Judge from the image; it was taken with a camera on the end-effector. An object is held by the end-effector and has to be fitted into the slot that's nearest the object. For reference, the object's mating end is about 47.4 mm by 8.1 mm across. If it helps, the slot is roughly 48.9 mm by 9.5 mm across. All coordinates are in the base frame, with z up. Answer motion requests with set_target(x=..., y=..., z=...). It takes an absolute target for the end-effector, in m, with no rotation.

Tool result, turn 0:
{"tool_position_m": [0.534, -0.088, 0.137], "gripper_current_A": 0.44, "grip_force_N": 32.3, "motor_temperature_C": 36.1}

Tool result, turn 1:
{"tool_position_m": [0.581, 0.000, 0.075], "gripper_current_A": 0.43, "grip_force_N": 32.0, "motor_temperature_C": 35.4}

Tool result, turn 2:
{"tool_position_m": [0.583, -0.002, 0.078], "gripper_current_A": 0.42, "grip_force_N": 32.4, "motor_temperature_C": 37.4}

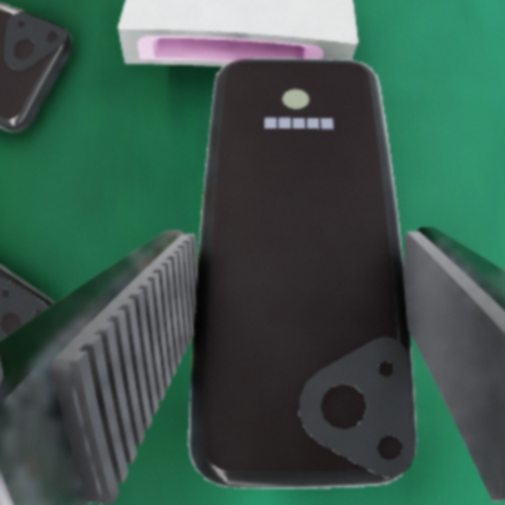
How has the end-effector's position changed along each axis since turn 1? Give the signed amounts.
[0.002, -0.002, 0.003]
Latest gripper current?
0.42 A
